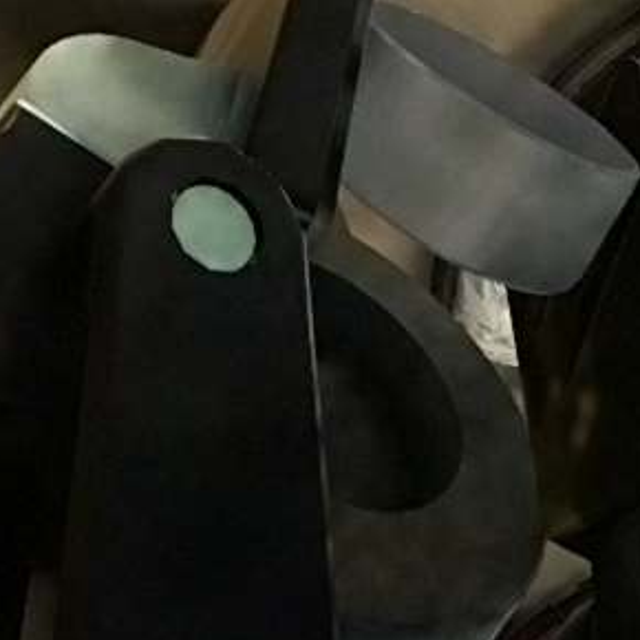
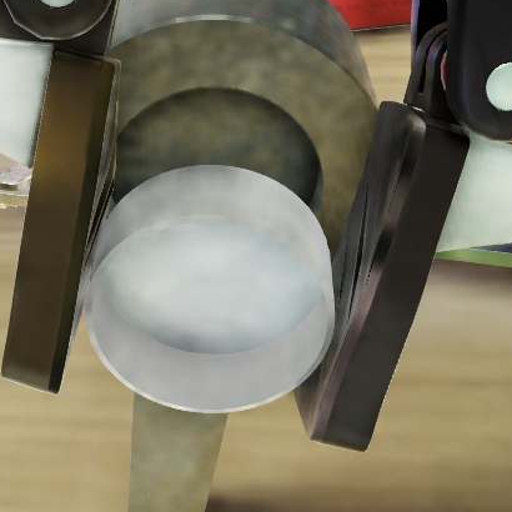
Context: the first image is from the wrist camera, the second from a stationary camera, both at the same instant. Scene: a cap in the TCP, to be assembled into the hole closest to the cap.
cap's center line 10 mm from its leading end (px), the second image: [210, 311]
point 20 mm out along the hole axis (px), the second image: [214, 263]

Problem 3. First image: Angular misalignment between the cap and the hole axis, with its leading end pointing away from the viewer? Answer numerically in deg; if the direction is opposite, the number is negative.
-7

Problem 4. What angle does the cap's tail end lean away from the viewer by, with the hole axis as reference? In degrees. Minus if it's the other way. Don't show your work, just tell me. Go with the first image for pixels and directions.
7
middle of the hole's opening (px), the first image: [323, 364]
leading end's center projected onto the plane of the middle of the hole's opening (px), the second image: [212, 191]
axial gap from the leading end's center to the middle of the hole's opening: 18.6 mm
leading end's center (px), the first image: [432, 195]
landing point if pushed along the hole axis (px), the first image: [324, 362]

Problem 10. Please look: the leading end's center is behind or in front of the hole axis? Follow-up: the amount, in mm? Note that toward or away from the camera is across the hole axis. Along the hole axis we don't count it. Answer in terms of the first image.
0.3 mm behind
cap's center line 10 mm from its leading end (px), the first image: [490, 95]
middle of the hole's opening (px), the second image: [213, 189]
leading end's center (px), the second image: [213, 260]

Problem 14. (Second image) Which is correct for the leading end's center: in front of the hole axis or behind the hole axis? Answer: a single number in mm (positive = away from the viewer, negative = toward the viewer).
0.2
